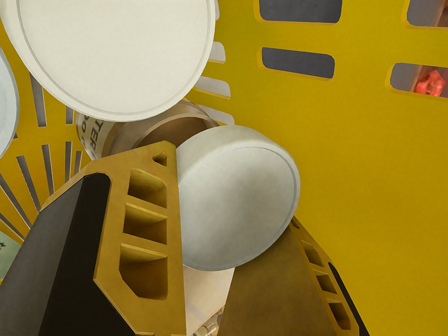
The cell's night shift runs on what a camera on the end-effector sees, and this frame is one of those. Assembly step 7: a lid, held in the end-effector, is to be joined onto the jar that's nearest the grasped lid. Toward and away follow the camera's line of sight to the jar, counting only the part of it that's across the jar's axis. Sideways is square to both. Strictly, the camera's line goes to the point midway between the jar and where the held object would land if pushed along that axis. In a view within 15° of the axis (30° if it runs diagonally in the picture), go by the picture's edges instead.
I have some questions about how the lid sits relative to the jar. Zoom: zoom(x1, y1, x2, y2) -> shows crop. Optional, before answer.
zoom(70, 40, 310, 280)
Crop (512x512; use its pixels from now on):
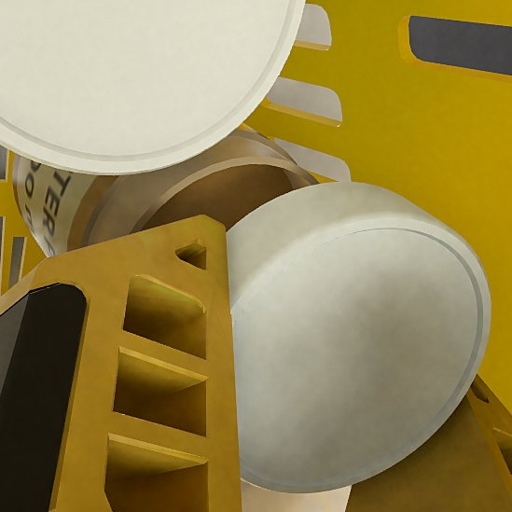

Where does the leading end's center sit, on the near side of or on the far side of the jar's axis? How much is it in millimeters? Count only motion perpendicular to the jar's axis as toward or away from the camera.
far side, 9.5 mm

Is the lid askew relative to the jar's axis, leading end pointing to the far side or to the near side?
far side

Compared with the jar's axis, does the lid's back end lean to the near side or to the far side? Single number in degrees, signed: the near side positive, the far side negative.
12
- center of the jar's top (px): [235, 279]
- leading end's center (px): [322, 322]
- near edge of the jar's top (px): [150, 204]
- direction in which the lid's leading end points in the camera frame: [-0.42, -0.43, 0.80]
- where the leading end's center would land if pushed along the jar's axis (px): [278, 284]
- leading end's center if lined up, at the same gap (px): [277, 320]
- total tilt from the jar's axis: 14°
